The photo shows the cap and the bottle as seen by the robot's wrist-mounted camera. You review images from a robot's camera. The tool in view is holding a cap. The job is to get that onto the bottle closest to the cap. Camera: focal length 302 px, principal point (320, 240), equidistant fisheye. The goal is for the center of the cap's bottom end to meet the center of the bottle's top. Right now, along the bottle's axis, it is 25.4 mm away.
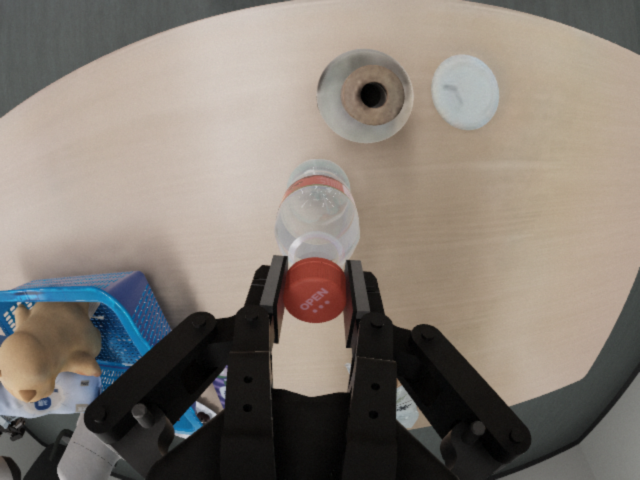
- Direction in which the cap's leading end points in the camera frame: [0.02, -0.53, 0.85]

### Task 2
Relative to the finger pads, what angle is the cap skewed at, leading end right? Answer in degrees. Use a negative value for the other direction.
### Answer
0
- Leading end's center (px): (315, 281)

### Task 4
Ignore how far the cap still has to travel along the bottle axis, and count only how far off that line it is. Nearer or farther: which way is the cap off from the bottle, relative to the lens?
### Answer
Nearer

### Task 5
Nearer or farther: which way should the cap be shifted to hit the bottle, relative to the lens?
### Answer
Farther
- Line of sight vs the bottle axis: 30 degrees

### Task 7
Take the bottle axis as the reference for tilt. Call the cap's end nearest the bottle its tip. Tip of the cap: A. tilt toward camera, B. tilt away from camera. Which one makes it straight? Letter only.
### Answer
B

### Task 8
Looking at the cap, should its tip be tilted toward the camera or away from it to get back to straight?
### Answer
away
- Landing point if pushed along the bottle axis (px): (316, 255)
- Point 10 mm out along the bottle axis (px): (316, 268)

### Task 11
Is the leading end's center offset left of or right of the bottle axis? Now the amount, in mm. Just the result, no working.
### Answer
0.1 mm left
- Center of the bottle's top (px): (316, 258)
